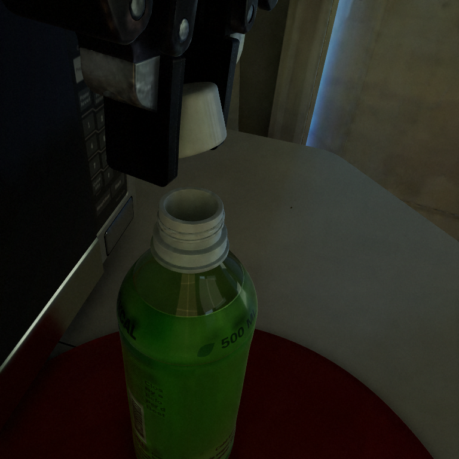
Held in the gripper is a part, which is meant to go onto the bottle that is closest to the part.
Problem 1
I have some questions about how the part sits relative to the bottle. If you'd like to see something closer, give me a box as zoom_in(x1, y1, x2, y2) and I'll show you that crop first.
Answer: zoom_in(60, 60, 280, 280)
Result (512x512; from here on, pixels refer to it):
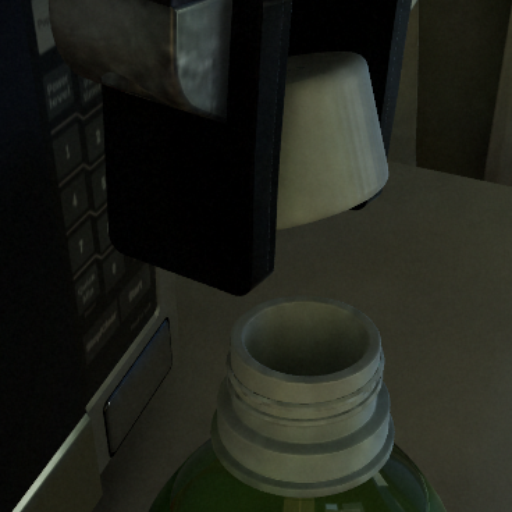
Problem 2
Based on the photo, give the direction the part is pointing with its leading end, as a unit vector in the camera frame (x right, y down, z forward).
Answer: [0.18, 0.87, 0.45]
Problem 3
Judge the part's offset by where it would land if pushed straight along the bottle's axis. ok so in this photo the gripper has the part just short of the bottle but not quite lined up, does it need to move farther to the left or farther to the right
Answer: farther to the right
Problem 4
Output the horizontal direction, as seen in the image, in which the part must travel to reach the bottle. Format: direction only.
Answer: right
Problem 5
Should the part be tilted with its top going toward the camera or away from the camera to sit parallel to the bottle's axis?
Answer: Toward
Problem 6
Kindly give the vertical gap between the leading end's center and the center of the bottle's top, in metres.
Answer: 0.0282
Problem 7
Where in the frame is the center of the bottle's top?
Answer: x=306, y=336
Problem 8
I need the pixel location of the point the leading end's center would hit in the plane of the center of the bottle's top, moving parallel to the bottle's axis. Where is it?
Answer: x=284, y=359
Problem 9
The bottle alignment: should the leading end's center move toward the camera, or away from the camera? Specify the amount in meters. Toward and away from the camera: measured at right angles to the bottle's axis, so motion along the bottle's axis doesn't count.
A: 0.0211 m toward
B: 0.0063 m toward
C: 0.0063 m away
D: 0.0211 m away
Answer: C
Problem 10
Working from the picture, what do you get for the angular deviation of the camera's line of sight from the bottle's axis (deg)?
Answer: 54
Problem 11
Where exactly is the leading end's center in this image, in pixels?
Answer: x=286, y=200
